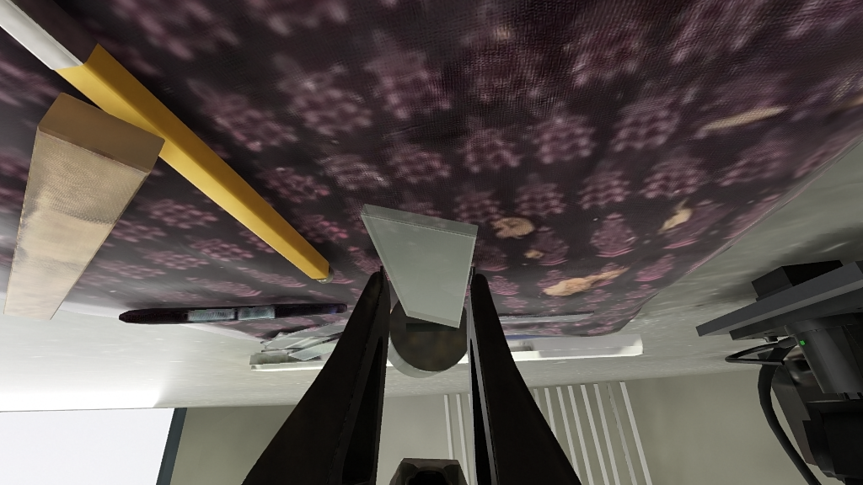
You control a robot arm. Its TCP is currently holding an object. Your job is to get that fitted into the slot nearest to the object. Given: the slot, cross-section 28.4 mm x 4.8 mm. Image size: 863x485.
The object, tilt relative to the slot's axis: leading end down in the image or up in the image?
up

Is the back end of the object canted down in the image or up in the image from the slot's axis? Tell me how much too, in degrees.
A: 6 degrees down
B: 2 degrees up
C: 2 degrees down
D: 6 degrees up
C

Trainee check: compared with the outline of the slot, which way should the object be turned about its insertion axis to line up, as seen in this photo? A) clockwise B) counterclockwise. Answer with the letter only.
B

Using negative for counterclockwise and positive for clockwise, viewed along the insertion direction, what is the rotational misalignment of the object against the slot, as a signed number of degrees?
+17°

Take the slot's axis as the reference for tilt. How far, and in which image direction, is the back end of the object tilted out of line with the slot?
15° to the left

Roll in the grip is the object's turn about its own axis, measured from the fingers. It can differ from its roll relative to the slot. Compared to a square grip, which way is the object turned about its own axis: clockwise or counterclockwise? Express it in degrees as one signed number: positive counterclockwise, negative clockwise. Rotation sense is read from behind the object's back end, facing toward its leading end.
-13
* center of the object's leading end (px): [433, 319]
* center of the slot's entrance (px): [431, 327]
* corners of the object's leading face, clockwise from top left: [408, 310], [460, 322], [458, 328], [406, 315]
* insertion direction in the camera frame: [-0.22, 0.44, 0.87]
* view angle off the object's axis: 12 degrees
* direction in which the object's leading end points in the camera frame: [0.04, 0.42, 0.91]
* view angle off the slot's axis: 18 degrees
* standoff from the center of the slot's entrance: 20 mm
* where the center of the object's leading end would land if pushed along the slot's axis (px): [425, 327]
